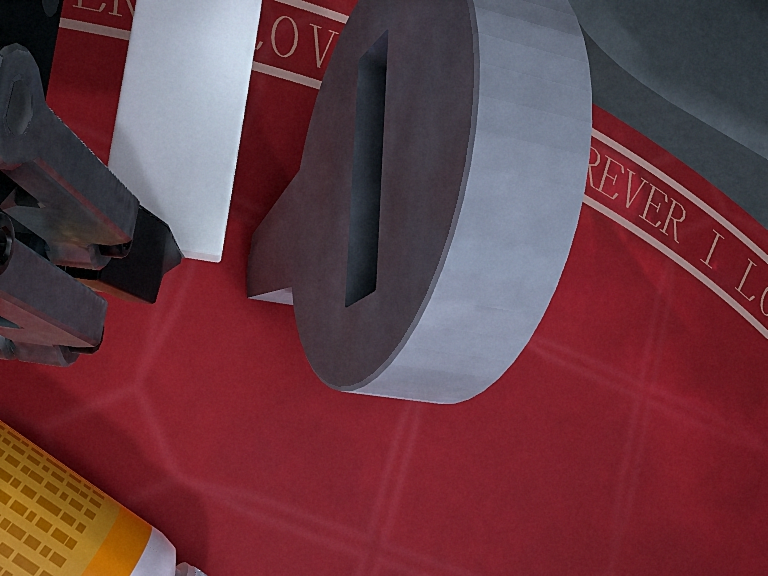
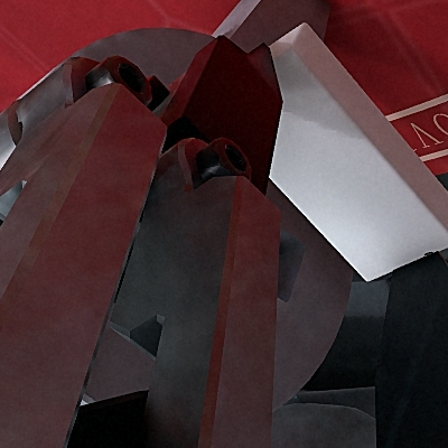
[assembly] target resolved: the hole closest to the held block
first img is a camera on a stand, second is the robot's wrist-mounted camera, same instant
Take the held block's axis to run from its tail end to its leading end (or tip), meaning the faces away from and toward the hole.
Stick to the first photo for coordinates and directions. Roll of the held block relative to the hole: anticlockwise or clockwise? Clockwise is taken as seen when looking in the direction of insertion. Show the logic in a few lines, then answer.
Across its leading end, its midline runs from [220, 260] to [261, 5]
Matched to the hole, that would run from [221, 255] to [259, 15]
So it's rolled about 11° clockwise
So: clockwise

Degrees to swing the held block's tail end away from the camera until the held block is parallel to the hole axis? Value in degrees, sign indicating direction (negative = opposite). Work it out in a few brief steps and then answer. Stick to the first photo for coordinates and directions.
If it were straight, the held block would be seen about 76° from end-on
It's seen about 90° from end-on
Its tail end leans 90 - 76 = 14° further from the camera, so its leading end points nearer to the camera
So: -14

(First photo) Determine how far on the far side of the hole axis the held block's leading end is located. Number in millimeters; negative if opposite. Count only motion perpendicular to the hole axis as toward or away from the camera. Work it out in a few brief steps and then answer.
The first photo: leading end at [241, 131], hole at [366, 167]
The second photo: leading end at [295, 182], hole at [208, 213]
Let g be the gap along the axis, d the offset away from the first photo's camera, and s the offset downward in the first photo
s ≈ -1.8 mm
In the first photo it looks 24.7 mm out along the axis: 0.94 g + 0.35 d = 24.7
In the second photo it looks 17.8 mm out along the axis: 0.58 g + 0.79 d - 0.22 s = 17.8
Solving: g = 24.9 mm, d = 3.8 mm
So: 3.8

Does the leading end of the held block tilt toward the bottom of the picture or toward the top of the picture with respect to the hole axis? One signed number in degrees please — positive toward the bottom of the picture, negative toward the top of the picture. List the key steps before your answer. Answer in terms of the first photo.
Leading end at [241, 131]
20 mm back along its center line: [134, 112]
If it were straight, that would be at [136, 108]
The difference has a component of 4.1 px toward the bottom of the picture
At about 5.45 px/mm, that's 4.1 / 5.45 = 0.8 mm
Its tail end leans asin(0.8 / 20) = 2° that way, so its leading end points toward the top of the picture
So: -2

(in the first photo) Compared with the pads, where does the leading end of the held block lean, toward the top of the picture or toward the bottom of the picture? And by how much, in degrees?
0 degrees
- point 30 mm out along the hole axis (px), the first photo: [218, 136]
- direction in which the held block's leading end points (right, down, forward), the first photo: [0.98, 0.16, 0.14]
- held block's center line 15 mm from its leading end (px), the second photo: [353, 151]
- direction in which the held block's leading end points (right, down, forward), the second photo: [-0.77, 0.46, 0.44]
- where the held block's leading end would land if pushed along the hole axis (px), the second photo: [224, 210]
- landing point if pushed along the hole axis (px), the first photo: [361, 157]
